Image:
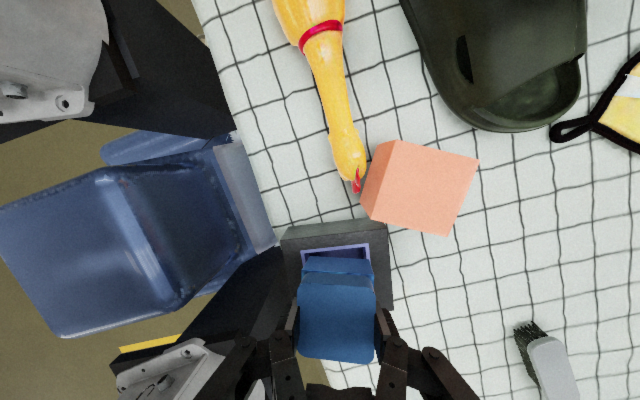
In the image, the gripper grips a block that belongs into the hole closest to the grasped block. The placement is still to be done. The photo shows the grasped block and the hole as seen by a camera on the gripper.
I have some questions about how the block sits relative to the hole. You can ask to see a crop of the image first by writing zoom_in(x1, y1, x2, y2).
zoom_in(260, 200, 430, 370)
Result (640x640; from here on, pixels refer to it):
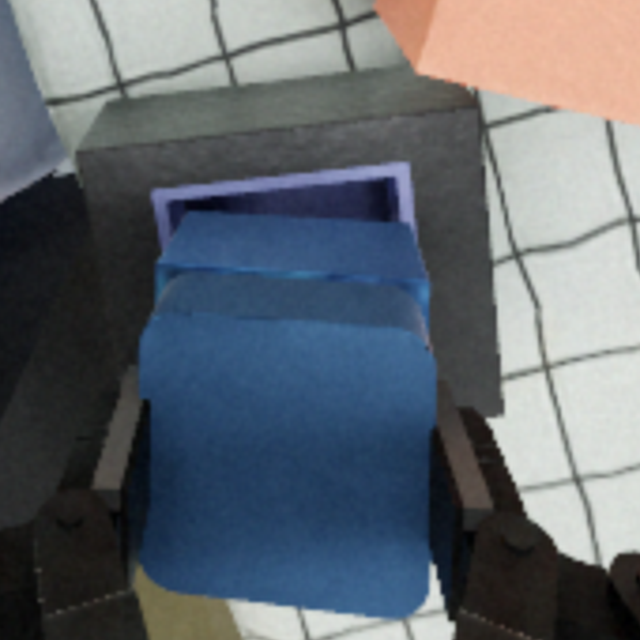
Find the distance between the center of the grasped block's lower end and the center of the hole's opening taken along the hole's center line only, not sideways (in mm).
9.6 mm
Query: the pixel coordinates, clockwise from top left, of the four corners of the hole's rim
[166, 200], [396, 175], [418, 380], [199, 399]
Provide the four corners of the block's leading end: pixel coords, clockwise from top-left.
[186, 210], [411, 223], [406, 446], [184, 424]
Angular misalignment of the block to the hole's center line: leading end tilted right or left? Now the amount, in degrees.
Right, 4°
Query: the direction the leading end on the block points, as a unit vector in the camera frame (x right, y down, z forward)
[0.14, -0.04, 0.99]
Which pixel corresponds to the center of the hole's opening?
[294, 292]
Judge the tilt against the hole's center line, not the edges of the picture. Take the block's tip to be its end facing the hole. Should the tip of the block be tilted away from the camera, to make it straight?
No
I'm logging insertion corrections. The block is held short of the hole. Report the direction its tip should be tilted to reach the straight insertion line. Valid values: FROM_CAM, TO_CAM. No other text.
TO_CAM
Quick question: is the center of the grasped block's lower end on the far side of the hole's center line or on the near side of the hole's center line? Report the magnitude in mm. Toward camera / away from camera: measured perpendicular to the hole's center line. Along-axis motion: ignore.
Far side, 4.2 mm
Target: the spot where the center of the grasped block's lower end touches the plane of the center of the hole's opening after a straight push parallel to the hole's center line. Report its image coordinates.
[293, 305]
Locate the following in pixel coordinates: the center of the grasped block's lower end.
[294, 326]
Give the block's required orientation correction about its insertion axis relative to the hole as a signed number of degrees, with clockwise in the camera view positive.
-8°
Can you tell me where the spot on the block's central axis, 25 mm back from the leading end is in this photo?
[290, 375]
